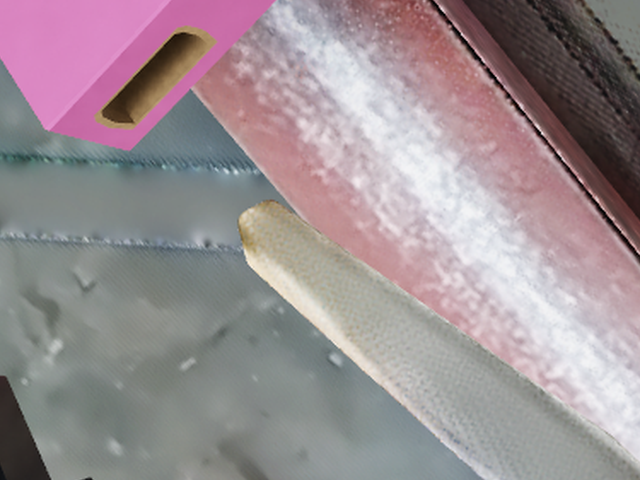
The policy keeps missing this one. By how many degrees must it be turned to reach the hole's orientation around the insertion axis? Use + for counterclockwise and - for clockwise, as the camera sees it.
10°
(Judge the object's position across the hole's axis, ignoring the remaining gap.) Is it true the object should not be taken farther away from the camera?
Yes
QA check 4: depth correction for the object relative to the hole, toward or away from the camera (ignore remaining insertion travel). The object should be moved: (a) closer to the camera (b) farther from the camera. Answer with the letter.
a
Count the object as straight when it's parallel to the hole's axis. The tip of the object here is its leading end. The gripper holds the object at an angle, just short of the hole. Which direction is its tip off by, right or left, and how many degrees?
Left, 16 degrees
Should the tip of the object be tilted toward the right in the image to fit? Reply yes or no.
yes
